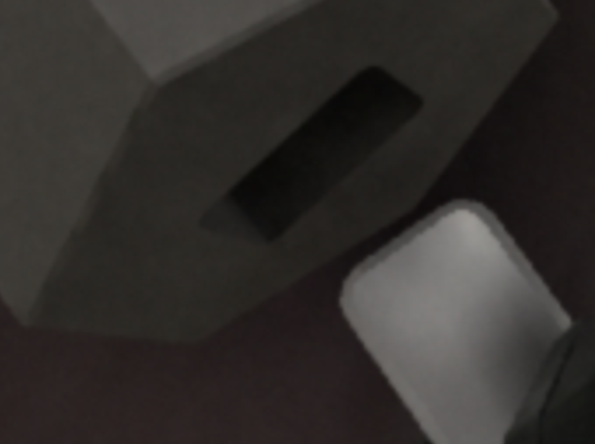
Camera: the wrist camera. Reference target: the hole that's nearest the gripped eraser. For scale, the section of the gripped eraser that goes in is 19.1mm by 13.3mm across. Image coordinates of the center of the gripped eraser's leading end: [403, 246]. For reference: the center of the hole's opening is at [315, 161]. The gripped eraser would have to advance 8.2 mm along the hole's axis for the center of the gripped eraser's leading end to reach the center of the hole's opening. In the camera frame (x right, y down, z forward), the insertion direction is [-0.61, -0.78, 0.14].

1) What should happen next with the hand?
Swing the gripped eraser's tail end 3 degrees right and 3 degrees towards the camera, pivoting on its leading end. Twist it 14 degrees counterclockwise, as seen from its tail end. Shift the gripped eraser 2 mm left and 14 mm towards the camera. Then slide it straight in.
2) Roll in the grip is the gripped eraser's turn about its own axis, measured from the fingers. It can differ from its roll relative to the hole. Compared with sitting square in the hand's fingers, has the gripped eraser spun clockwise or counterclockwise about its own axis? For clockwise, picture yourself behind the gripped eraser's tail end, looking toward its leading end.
clockwise
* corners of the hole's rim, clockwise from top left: [190, 225], [371, 60], [428, 103], [266, 247]
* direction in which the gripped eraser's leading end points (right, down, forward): [-0.58, -0.81, 0.08]
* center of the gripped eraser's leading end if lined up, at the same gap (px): [364, 223]
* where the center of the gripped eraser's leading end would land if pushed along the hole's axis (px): [359, 189]
